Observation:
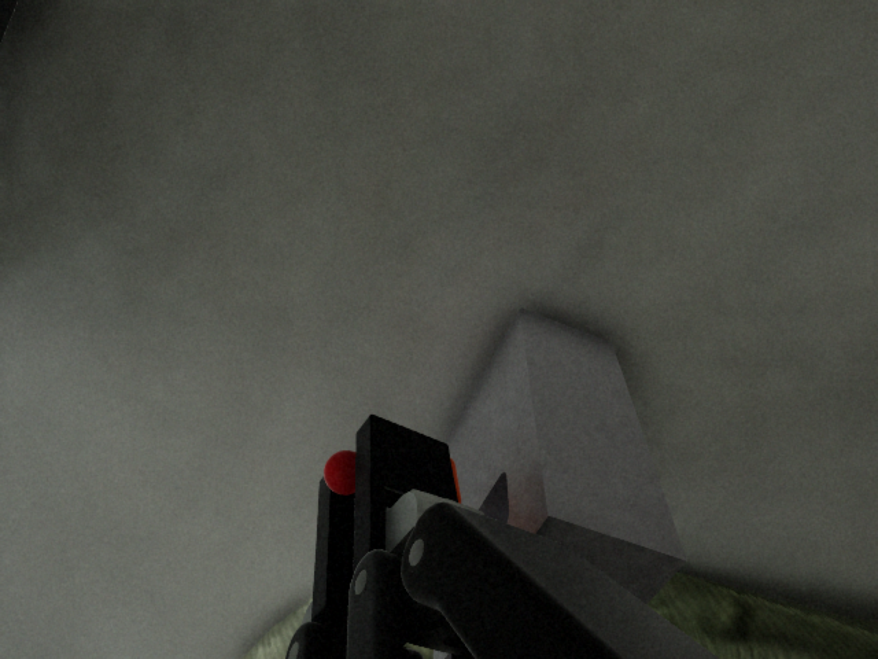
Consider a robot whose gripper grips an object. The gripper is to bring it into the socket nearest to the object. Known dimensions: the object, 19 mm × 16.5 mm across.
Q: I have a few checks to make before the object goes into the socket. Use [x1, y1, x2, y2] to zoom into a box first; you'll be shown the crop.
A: [270, 369, 560, 659]
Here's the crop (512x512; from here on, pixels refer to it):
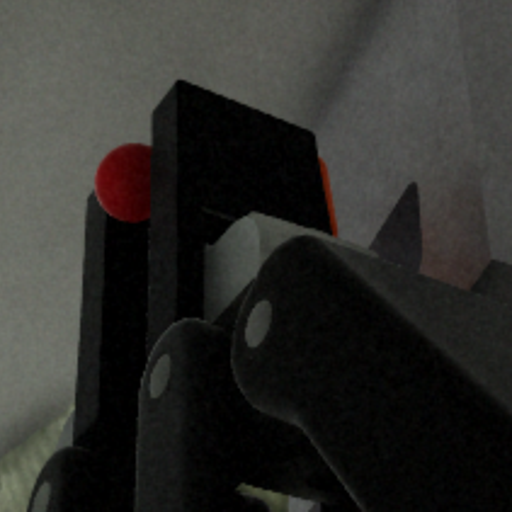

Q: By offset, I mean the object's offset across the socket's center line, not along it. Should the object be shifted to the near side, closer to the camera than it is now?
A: Yes

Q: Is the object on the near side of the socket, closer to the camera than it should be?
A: No

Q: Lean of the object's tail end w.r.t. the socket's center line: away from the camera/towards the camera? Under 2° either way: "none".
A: Towards

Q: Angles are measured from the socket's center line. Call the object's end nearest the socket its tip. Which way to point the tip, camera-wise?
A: Toward the camera.
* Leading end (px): [303, 238]
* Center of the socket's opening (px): [388, 265]
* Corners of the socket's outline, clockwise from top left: [416, 171], [424, 268], [359, 362], [358, 263]
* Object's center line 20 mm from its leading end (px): [174, 195]
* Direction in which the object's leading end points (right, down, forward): [0.84, 0.38, 0.39]
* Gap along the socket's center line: 12 mm
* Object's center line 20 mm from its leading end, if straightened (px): [165, 194]
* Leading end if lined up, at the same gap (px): [308, 240]
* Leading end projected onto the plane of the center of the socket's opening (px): [381, 263]
